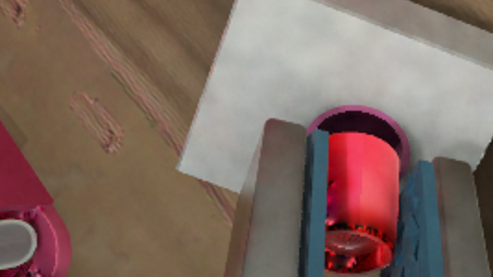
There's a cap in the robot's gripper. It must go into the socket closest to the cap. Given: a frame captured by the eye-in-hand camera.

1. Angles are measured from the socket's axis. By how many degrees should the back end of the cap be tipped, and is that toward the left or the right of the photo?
5°, toward the left.

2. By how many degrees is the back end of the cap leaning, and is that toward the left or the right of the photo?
5°, toward the right.

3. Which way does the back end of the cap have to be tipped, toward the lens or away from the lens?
Toward the lens

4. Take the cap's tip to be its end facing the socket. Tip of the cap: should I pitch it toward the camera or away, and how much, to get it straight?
Away, 21°

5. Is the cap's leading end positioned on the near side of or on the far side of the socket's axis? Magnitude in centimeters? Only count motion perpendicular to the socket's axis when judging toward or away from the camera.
Near side, 0.74 cm

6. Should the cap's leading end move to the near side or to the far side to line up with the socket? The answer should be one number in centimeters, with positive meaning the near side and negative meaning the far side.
-0.74
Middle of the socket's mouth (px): (355, 152)
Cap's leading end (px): (352, 159)
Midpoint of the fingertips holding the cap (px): (352, 186)
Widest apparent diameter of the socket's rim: 95 px
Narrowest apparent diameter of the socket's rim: 80 px
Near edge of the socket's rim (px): (362, 111)
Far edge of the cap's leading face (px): (347, 185)
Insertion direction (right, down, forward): [0.09, -0.41, 0.91]
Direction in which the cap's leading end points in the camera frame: [0.05, -0.71, 0.70]

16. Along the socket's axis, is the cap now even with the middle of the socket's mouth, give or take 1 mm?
No
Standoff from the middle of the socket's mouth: 1.34 cm
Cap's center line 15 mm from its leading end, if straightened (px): (342, 218)
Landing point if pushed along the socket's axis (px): (360, 115)
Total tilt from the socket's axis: 21 deg
